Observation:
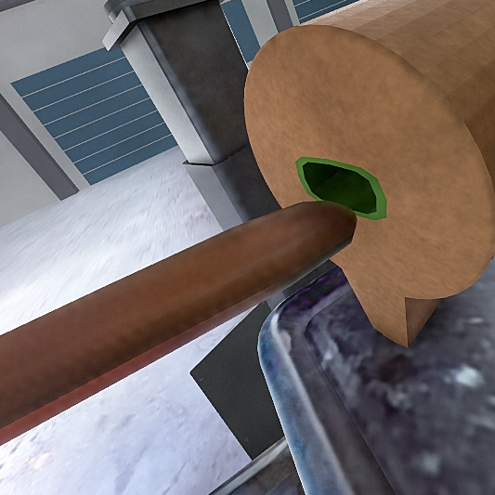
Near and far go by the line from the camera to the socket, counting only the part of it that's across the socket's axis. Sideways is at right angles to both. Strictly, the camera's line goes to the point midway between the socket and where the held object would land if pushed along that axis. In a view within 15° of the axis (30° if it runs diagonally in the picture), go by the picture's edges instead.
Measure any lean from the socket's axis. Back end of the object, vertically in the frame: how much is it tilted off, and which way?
12°, up
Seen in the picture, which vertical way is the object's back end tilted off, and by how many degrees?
Up, 12°
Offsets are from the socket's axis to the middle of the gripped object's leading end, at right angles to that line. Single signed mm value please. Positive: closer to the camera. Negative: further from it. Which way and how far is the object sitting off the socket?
9.3
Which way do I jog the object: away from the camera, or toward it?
away
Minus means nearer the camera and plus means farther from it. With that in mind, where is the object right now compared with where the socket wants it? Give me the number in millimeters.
-9.3 mm
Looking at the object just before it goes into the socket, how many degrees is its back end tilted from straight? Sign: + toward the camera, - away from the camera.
+8°
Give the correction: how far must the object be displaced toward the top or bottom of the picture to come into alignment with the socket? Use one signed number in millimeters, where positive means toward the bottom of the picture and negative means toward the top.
-5.4 mm
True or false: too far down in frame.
True
